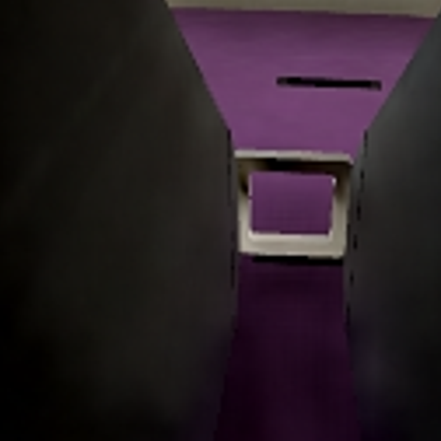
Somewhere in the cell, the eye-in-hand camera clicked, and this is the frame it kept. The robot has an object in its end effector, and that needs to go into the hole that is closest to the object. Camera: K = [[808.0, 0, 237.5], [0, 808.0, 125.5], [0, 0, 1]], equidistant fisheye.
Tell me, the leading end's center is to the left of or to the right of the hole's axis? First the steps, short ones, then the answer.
Leading end at [289, 251], hole at [328, 257]
Gap along the axis ≈ 3.1 mm
Pushed straight in, it lands at [288, 271]
Its miss has a component of 39.5 px left
Scale that way ≈ 8.03 px/mm
Offset = 39.5 / 8.03 = 4.9 mm
Answer: left
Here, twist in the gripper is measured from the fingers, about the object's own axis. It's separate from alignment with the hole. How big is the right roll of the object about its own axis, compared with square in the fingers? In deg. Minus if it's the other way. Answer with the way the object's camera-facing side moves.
-1
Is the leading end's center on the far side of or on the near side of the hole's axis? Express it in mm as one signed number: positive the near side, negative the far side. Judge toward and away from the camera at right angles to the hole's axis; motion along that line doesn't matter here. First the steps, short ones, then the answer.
Leading end at [289, 251], hole at [328, 257]
Gap along the axis ≈ 3.1 mm
Pushed straight in, it lands at [288, 271]
Its miss has a component of 16.2 px to the near side
Scale that way ≈ 5.0 px/mm
Offset = 16.2 / 5.0 = 3.2 mm
Answer: 3.2
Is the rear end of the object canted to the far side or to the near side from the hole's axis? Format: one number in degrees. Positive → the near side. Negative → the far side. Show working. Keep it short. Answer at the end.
Leading end at [289, 251]
10 mm back along its center line: [292, 180]
If it were straight, that would be at [291, 181]
The difference has a component of 1.3 px to the far side
At about 4.76 px/mm, that's 1.3 / 4.76 = 0.3 mm
Its rear end leans asin(0.3 / 10) = 2° that way, so its leading end points to the near side
Answer: -2
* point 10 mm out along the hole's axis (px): [333, 191]
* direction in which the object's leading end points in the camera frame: [0.00, 0.89, 0.46]
